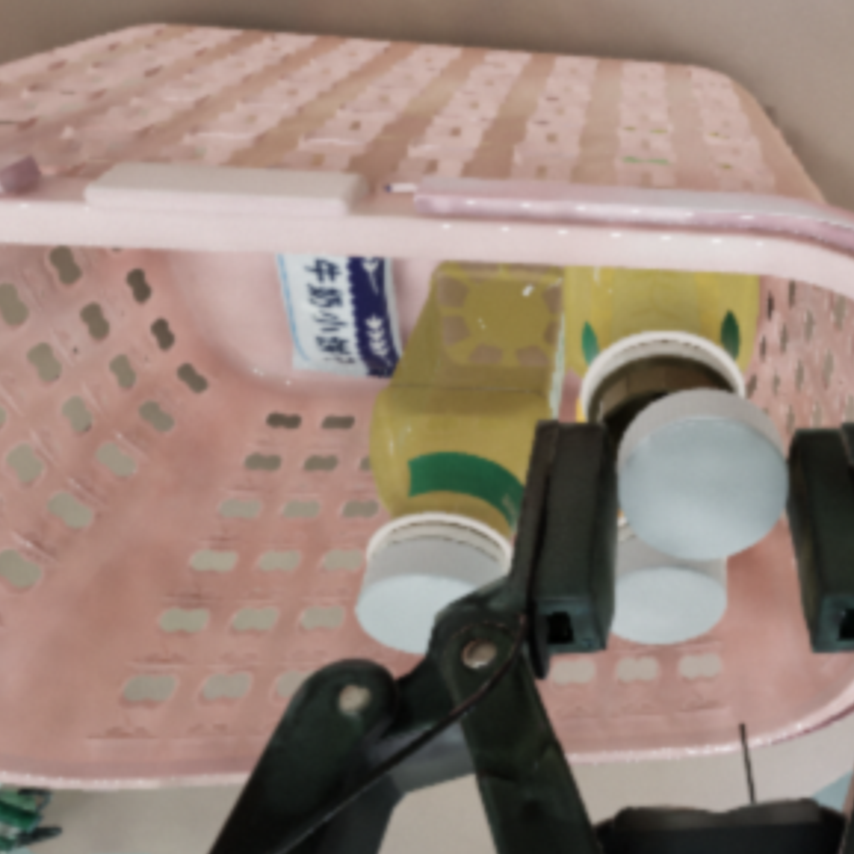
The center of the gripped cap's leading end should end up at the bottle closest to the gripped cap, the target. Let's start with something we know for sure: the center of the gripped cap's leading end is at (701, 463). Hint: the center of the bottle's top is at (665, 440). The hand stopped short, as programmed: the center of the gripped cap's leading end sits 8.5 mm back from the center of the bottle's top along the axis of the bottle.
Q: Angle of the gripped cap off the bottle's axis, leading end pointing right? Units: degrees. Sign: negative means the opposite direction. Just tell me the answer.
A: 0
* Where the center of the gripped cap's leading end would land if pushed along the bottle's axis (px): (699, 438)

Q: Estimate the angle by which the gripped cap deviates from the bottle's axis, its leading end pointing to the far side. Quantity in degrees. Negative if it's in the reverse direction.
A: 13

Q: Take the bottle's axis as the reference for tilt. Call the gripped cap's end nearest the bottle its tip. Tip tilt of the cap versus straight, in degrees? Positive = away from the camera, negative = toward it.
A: +13°
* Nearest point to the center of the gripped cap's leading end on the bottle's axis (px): (666, 465)
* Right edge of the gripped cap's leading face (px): (784, 457)
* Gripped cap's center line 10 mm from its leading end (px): (704, 486)
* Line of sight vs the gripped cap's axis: 32°
